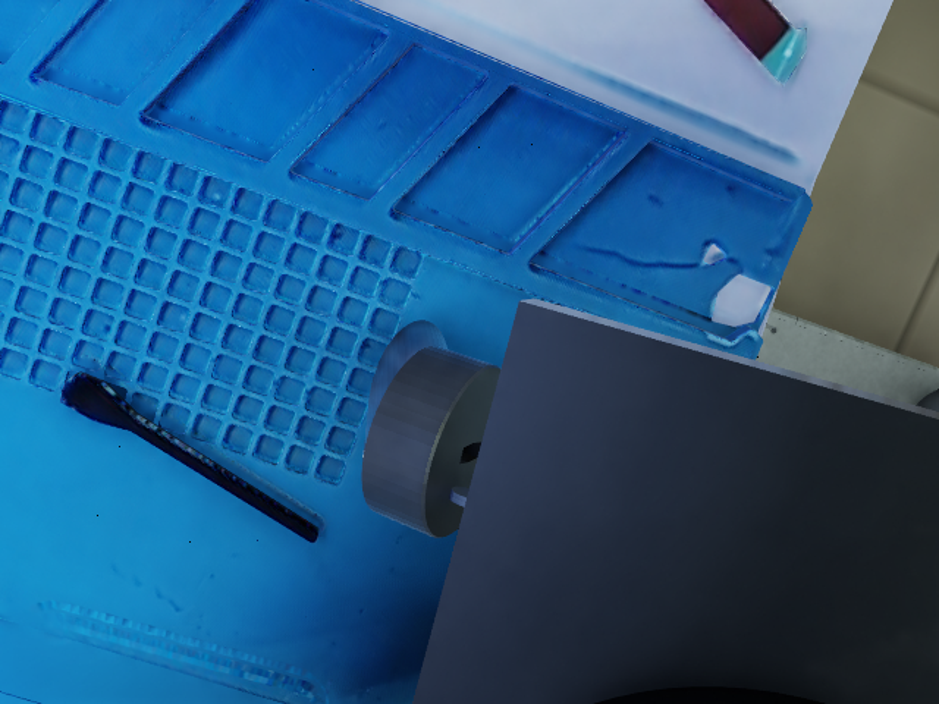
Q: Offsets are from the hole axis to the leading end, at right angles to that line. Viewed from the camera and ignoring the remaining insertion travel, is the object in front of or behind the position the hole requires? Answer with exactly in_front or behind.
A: in_front

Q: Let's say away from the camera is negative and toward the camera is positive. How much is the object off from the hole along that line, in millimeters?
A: +3 mm

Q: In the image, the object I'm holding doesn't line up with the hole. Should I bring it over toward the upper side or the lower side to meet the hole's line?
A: upper
